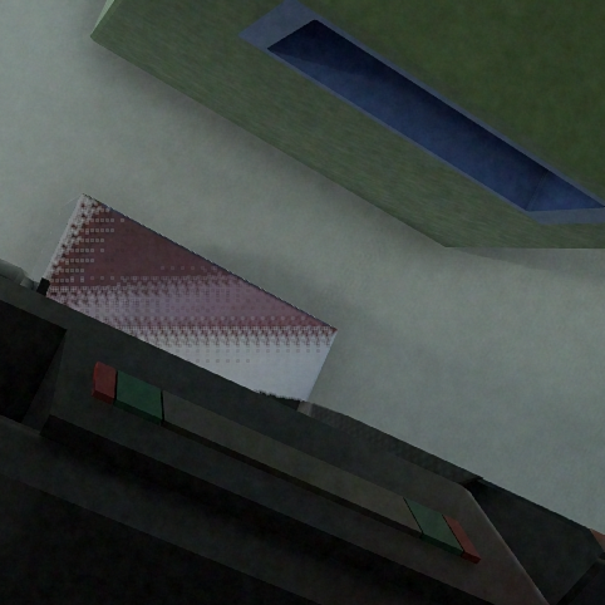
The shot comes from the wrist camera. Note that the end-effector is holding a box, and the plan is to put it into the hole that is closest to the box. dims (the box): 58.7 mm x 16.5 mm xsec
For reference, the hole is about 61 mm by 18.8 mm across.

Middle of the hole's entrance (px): (434, 127)
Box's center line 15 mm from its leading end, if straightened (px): (169, 333)
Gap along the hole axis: 36 mm
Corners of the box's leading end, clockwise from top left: (63, 203), (82, 191), (339, 329), (299, 327)
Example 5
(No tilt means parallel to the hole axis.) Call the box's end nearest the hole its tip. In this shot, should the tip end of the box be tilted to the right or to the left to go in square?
It should be tilted to the right.
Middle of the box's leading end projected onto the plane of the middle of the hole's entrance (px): (281, 102)
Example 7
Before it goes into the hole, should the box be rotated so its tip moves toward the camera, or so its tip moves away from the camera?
It should be rotated so its tip moves toward the camera.
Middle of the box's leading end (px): (201, 266)
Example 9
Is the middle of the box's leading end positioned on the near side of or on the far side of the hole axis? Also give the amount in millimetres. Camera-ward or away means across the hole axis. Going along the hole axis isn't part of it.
Far side, 19 mm
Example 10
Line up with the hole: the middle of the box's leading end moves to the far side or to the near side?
Near side
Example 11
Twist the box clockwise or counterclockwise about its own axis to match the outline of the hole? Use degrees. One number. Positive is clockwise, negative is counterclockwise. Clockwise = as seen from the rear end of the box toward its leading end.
-1.2
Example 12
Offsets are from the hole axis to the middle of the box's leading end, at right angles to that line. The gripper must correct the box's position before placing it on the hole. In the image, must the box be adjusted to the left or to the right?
To the right
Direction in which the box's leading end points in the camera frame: [0.41, -0.91, 0.06]
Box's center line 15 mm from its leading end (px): (171, 334)
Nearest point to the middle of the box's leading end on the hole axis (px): (340, 317)
